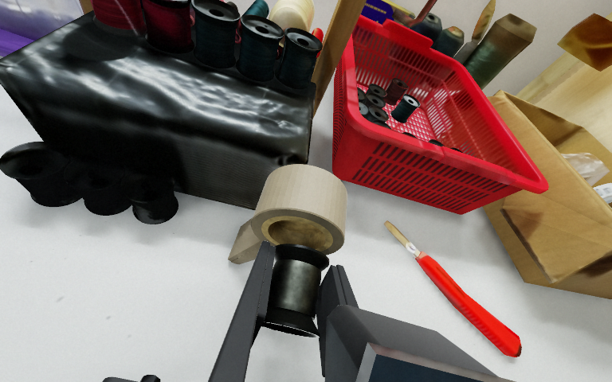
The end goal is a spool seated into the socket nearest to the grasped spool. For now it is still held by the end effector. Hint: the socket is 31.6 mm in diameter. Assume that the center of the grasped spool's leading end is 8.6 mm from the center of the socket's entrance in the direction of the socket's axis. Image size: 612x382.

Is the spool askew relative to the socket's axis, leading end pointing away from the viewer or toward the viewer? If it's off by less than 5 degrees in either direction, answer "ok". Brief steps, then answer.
If it were straight, the spool would be seen about 67° from end-on
It's seen about 70° from end-on
Its rear end leans 70 - 67 = 3° away from the viewer, so its leading end points toward the viewer
Final answer: ok
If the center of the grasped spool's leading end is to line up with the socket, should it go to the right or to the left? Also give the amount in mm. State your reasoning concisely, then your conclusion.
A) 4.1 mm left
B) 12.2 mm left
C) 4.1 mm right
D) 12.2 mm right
Leading end at [300, 256], socket at [296, 236]
Gap along the axis ≈ 8.6 mm
Pushed straight in, it lands at [303, 242]
Its miss has a component of 7.6 px to the right
Scale that way ≈ 1.84 px/mm
Offset = 7.6 / 1.84 = 4.1 mm
Final answer: A
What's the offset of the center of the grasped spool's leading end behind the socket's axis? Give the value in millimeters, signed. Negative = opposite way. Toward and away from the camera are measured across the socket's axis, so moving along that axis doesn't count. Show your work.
Leading end at [300, 256], socket at [296, 236]
Gap along the axis ≈ 8.6 mm
Pushed straight in, it lands at [303, 242]
Its miss has a component of 4.4 px away from the viewer
Scale that way ≈ 0.84 px/mm
Offset = 4.4 / 0.84 = 5.2 mm
Final answer: 5.2
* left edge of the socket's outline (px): [267, 230]
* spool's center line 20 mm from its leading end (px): [292, 296]
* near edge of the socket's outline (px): [299, 221]
